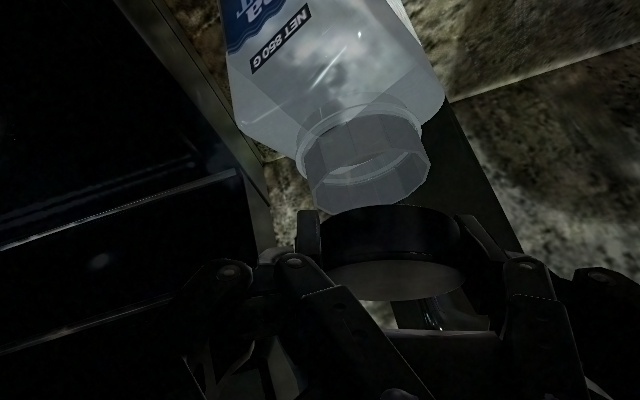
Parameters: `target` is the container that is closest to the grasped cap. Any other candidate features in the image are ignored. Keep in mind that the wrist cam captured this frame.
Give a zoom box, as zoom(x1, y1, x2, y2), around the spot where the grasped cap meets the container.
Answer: zoom(280, 60, 530, 310)
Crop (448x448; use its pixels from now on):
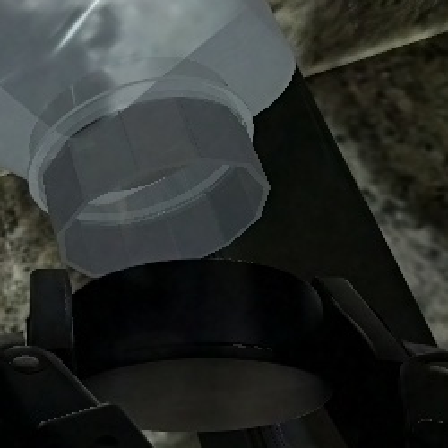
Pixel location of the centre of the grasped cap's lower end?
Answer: (189, 314)
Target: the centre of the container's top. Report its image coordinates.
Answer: (163, 225)
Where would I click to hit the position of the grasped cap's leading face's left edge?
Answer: (65, 325)
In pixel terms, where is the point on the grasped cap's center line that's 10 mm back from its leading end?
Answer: (192, 358)
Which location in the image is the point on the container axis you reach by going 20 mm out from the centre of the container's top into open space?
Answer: (190, 304)
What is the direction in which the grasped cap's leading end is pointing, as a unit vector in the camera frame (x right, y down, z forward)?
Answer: [0.02, -0.89, 0.46]
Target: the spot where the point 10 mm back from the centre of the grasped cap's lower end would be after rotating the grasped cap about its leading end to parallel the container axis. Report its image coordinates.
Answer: (203, 357)
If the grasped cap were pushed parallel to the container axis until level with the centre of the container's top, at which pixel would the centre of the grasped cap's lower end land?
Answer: (162, 232)
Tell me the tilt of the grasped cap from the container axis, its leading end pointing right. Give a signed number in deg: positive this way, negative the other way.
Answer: +14
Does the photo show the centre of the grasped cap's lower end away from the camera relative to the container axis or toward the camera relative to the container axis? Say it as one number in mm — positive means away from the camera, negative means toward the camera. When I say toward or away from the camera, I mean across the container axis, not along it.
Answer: +3.0
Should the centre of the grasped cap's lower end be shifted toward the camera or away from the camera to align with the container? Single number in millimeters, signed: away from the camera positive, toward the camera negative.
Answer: -3.0
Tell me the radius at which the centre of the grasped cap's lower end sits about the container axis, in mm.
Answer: 3.1
